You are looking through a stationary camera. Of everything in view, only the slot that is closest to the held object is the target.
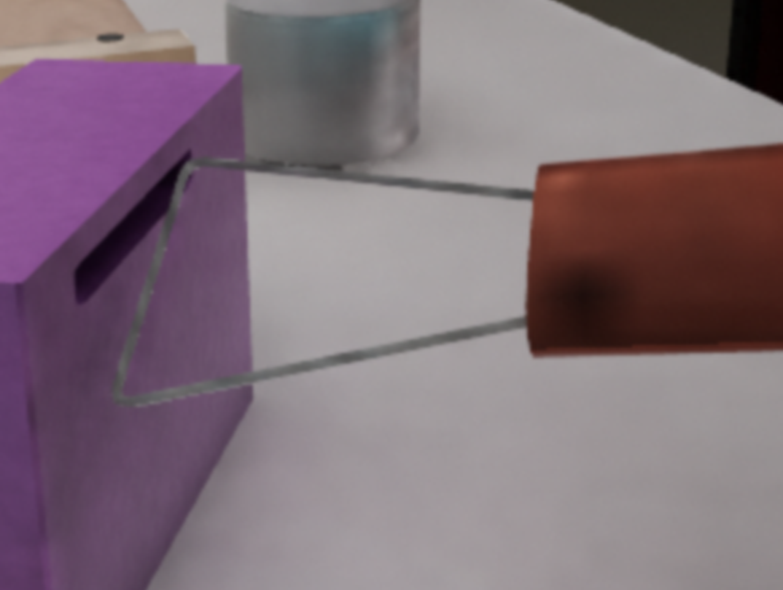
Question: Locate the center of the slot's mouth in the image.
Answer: [139, 221]
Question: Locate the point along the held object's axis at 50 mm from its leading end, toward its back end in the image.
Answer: [550, 252]
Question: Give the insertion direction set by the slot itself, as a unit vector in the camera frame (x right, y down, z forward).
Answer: [-0.94, -0.07, 0.34]
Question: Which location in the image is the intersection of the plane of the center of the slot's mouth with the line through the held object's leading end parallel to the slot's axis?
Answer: [130, 272]
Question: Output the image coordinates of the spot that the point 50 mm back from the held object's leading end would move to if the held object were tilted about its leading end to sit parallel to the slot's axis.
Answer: [554, 308]
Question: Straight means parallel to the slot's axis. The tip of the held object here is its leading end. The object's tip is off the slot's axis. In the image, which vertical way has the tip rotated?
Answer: Down
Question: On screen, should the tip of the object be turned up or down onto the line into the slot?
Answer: up
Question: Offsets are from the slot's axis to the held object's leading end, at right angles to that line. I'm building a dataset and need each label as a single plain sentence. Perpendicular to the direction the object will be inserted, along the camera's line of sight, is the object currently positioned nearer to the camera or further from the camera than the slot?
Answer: It is positioned nearer to the camera.
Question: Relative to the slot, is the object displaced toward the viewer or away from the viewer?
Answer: Toward the viewer
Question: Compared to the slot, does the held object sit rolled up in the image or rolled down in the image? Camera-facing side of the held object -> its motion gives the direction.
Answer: down
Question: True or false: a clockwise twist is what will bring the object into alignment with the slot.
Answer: True
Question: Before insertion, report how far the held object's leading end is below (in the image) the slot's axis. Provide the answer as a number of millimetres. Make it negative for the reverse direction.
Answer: 6.7
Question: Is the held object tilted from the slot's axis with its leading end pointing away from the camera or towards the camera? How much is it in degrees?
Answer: away, 6 degrees
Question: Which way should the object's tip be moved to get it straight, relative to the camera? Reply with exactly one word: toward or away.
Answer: toward
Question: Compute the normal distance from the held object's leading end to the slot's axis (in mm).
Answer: 7.1 mm
